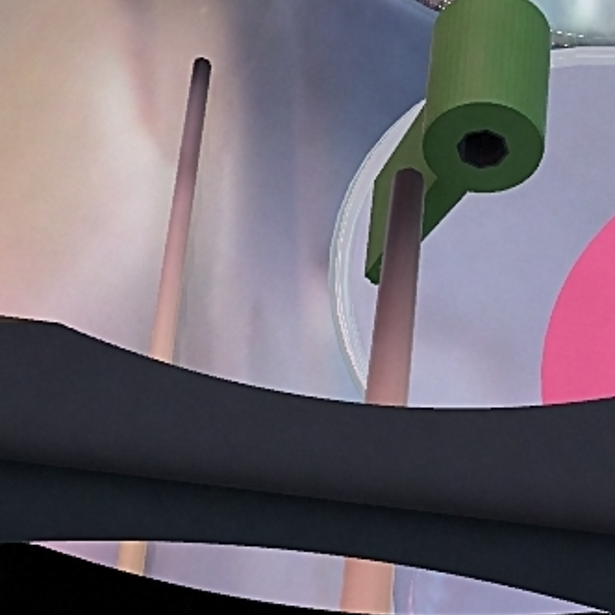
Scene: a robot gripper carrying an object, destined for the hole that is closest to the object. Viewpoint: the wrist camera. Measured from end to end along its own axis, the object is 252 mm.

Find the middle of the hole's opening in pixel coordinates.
[482, 149]

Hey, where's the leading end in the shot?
[408, 183]

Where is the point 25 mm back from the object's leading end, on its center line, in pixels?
[398, 285]

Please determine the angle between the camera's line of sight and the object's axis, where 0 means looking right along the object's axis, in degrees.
30

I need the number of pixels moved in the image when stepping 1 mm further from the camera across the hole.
5.4

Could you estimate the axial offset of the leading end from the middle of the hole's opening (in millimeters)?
4.3

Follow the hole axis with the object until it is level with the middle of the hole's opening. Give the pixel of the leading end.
[410, 158]

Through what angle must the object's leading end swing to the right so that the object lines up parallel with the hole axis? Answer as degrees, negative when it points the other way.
0

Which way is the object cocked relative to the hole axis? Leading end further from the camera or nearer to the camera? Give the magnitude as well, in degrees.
19° further

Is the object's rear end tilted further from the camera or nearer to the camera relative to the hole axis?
nearer

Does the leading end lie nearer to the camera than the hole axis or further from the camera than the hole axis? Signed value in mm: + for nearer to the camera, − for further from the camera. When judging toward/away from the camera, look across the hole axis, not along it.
-2.8

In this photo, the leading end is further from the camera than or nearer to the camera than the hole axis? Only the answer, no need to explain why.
further
